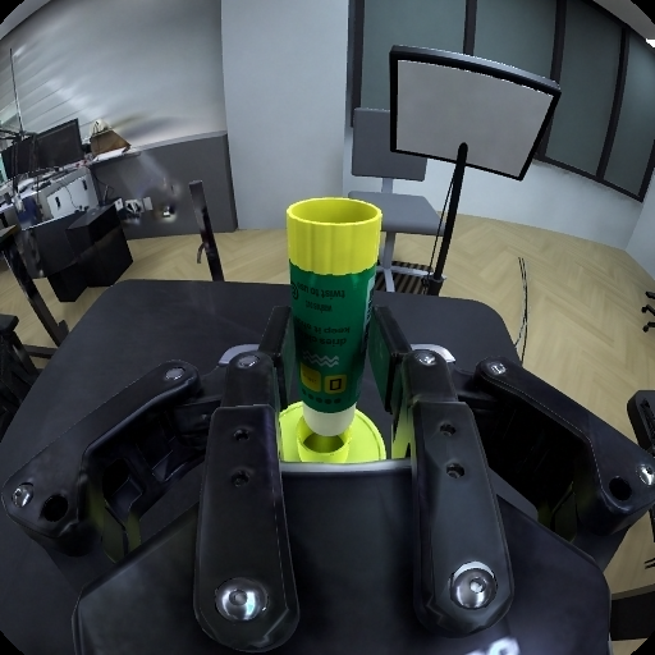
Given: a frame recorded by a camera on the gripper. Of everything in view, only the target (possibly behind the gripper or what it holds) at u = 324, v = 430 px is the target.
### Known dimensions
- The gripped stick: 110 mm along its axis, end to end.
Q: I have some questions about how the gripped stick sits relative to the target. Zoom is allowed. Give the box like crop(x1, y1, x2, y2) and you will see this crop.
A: crop(180, 240, 440, 500)
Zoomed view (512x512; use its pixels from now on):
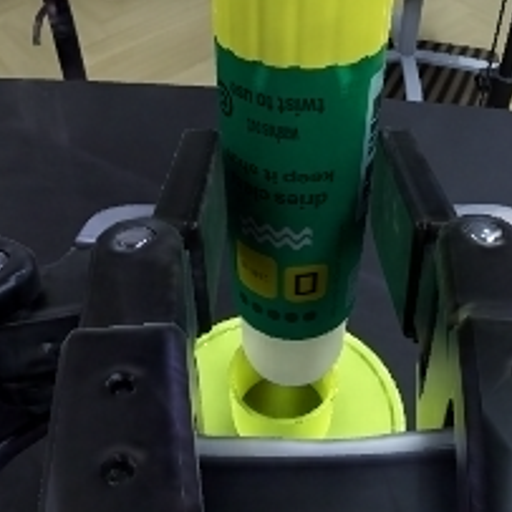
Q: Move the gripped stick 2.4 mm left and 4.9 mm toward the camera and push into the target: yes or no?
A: No. Swing the gripped stick's top 5° toward the camera, pivoting on its bottom. Then make that move, and push it straight in.
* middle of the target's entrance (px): (283, 374)
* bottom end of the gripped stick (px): (292, 348)
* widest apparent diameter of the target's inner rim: 101 px
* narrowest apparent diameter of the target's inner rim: 86 px
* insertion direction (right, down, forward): [-0.02, 0.73, 0.69]
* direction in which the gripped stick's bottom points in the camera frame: [-0.01, 0.78, 0.63]
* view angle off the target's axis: 28°
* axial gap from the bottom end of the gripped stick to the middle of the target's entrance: 6.0 mm
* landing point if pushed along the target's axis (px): (292, 359)
